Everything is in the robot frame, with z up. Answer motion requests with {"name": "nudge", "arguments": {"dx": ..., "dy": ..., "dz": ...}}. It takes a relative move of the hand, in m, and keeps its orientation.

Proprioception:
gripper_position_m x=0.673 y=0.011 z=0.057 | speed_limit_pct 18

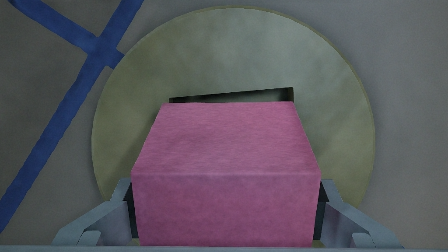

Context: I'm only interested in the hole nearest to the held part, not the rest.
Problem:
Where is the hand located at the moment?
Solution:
x=0.673 y=0.011 z=0.057
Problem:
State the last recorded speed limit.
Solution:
18%
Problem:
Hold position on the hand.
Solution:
{"name": "nudge", "arguments": {"dx": 0.000, "dy": 0.000, "dz": 0.000}}
